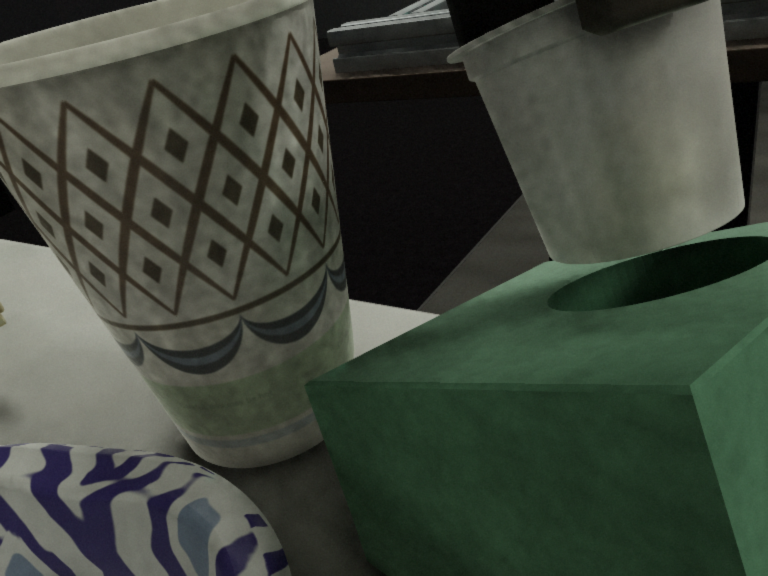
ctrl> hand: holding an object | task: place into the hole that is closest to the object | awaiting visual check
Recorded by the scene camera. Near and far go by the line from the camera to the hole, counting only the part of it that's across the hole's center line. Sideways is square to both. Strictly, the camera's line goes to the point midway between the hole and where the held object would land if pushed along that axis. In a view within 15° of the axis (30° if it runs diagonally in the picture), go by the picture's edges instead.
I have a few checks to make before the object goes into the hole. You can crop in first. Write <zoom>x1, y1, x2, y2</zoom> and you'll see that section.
<zoom>358, 0, 768, 410</zoom>
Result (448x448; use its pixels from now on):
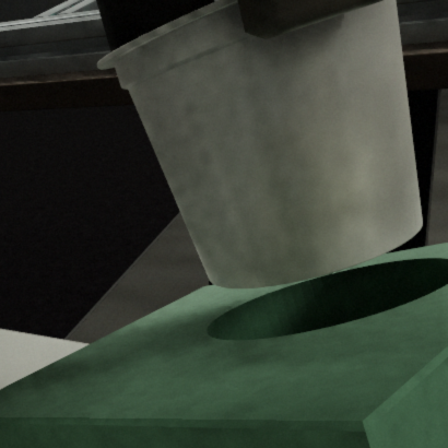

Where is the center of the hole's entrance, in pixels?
(325,297)

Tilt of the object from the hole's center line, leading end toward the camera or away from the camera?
Away

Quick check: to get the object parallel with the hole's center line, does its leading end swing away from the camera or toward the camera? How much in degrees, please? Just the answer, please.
Toward, 6°

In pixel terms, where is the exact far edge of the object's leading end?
(303,229)

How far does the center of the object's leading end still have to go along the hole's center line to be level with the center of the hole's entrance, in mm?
8.3 mm

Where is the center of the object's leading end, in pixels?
(309,250)

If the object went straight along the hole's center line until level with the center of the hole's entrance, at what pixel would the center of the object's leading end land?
(322,293)

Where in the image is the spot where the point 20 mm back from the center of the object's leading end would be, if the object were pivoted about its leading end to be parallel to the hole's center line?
(277,144)

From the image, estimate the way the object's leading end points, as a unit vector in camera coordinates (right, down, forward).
[0.35, 0.91, 0.21]

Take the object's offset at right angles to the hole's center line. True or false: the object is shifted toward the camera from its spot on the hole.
False
